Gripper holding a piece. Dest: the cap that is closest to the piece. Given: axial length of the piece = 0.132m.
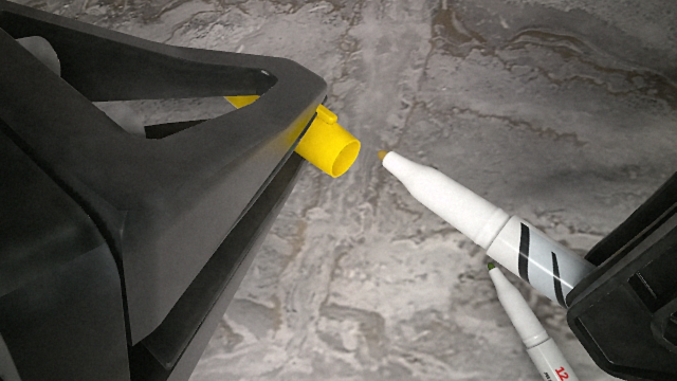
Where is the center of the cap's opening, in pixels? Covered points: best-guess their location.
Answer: (345, 159)
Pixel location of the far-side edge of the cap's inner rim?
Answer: (352, 162)
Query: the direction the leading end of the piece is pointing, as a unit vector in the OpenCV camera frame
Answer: [-0.74, -0.55, 0.38]
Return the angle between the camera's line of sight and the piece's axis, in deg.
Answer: 69
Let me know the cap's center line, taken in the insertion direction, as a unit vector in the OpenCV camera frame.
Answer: [-0.74, -0.57, 0.36]
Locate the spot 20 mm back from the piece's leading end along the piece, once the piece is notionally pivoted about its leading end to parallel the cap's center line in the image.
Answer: (449, 201)
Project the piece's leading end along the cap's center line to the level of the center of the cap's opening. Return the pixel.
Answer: (357, 137)
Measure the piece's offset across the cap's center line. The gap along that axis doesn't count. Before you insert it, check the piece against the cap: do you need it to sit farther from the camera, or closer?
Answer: Farther
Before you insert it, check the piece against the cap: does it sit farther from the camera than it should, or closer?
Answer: Closer
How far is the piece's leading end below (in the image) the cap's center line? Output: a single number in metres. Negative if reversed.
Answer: -0.0058
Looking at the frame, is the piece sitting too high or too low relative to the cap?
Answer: Too high
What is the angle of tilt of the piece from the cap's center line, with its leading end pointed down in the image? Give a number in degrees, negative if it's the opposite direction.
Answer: 1
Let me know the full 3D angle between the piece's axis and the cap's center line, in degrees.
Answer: 1
